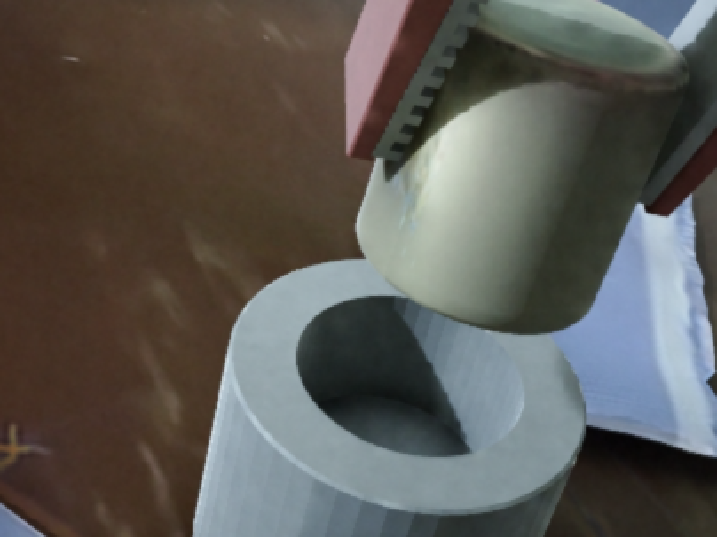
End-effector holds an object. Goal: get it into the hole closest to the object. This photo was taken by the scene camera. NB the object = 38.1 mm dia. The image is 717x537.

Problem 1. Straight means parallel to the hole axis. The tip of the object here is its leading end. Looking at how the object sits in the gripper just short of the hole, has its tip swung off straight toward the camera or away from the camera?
Its tip has swung 8° toward the camera.
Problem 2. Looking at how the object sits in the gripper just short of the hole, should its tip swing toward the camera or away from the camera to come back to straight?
Its tip should swing 8° away from the camera.
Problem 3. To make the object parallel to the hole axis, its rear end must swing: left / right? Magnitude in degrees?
3 degrees left
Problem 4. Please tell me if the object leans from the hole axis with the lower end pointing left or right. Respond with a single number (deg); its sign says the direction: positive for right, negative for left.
-3
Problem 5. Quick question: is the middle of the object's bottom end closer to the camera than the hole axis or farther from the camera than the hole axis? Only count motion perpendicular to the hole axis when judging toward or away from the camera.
closer
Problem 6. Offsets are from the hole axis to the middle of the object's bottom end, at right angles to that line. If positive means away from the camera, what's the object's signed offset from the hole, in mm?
-2 mm
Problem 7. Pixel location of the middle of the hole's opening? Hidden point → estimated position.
(411, 371)
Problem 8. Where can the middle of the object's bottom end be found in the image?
(472, 265)
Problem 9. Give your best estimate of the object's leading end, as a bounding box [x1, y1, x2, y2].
[353, 201, 589, 339]
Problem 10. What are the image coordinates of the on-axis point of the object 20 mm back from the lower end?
(515, 152)
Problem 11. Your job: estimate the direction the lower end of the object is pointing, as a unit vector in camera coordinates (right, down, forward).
[-0.29, 0.84, 0.45]
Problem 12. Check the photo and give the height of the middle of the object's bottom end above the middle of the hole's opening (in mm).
26
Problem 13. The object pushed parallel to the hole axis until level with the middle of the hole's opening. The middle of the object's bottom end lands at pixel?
(433, 388)
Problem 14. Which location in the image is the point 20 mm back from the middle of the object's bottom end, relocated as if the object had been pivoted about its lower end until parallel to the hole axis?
(507, 159)
